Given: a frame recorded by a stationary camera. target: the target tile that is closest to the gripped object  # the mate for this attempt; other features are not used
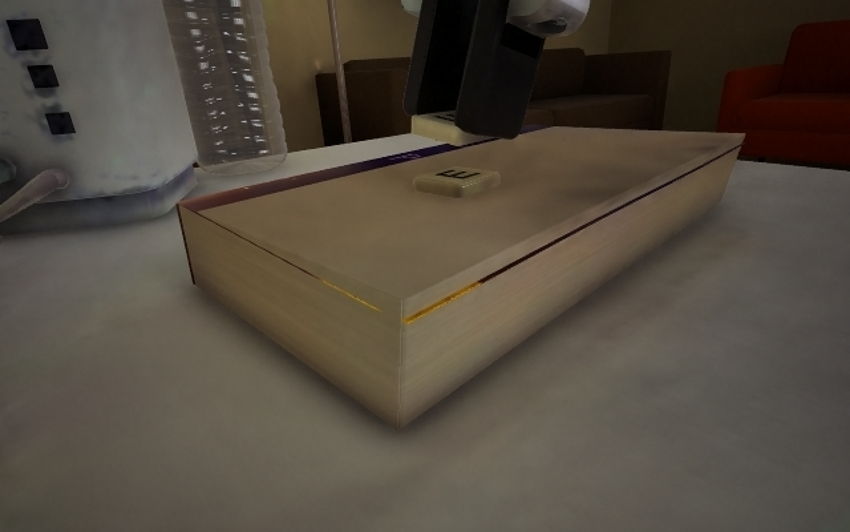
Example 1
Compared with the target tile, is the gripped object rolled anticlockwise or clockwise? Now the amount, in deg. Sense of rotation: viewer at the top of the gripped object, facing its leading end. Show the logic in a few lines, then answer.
Across its leading end, its midline runs from [432, 128] to [481, 141]
Matched to the target tile, that would run from [431, 128] to [481, 141]
So it's rolled about 0°
Answer: 0°
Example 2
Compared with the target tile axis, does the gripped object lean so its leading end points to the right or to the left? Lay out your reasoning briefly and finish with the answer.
Leading end at [455, 134]
10 mm back along its center line: [457, 98]
If it were straight, that would be at [454, 97]
The difference has a component of 3.5 px to the right
At about 3.58 px/mm, that's 3.5 / 3.58 = 1.0 mm
Its top leans asin(1.0 / 10) = 6° that way, so its leading end points to the left
Answer: Left
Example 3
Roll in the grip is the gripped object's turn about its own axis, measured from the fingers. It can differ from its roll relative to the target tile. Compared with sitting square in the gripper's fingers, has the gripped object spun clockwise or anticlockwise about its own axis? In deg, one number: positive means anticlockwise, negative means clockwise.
+3
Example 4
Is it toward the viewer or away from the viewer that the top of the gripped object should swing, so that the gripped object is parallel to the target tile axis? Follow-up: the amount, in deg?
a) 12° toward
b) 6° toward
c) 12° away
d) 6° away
d
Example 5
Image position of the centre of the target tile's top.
[456, 174]
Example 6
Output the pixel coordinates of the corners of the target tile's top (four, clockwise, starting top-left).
[410, 177], [454, 165], [502, 171], [459, 184]
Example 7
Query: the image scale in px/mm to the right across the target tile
3.4
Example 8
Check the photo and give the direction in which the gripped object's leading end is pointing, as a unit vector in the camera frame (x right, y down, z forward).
[-0.03, 0.88, 0.48]
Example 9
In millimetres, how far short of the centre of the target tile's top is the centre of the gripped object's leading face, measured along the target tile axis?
11.4 mm
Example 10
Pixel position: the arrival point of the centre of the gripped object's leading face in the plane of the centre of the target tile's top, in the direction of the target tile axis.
[457, 173]
